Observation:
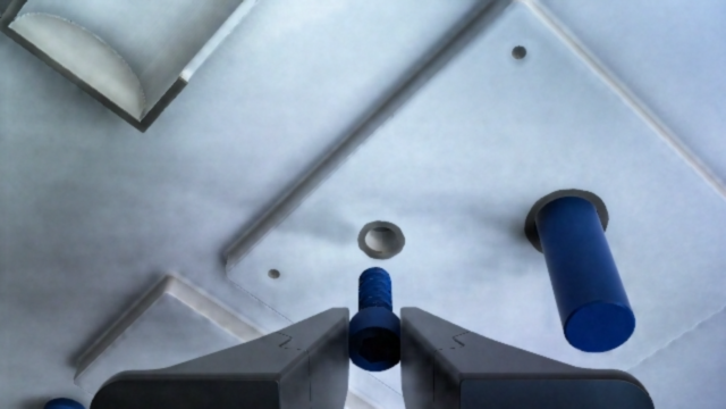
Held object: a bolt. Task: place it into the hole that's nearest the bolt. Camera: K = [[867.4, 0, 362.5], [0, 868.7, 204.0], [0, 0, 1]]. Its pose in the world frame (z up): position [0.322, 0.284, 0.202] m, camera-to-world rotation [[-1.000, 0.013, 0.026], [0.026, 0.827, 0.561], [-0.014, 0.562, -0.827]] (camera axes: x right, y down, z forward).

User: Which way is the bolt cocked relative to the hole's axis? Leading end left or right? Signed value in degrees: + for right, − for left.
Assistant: 0
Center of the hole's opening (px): (381, 240)
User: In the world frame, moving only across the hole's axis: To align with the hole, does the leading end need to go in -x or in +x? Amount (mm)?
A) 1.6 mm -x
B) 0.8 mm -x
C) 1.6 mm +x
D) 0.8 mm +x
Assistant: A
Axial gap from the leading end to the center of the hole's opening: 16.6 mm
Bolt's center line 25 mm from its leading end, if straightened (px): (374, 350)
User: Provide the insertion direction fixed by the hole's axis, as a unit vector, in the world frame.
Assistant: [0.00, 0.00, -1.00]
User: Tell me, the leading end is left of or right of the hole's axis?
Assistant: Left
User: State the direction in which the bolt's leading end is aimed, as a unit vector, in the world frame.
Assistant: [0.01, 0.12, -0.99]
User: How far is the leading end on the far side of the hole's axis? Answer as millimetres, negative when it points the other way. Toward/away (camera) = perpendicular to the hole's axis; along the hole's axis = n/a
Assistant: 0.4
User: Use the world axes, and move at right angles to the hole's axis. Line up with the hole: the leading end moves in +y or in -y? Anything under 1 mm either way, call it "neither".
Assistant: neither
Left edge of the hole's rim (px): (364, 240)
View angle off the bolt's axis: 33°
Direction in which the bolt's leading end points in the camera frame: [0.01, -0.46, 0.89]
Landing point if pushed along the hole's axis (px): (375, 241)
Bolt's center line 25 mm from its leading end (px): (375, 340)
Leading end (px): (375, 281)
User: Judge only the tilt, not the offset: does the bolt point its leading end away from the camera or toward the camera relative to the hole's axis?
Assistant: Away
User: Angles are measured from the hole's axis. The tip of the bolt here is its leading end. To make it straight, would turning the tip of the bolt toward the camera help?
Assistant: Yes
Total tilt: 7°
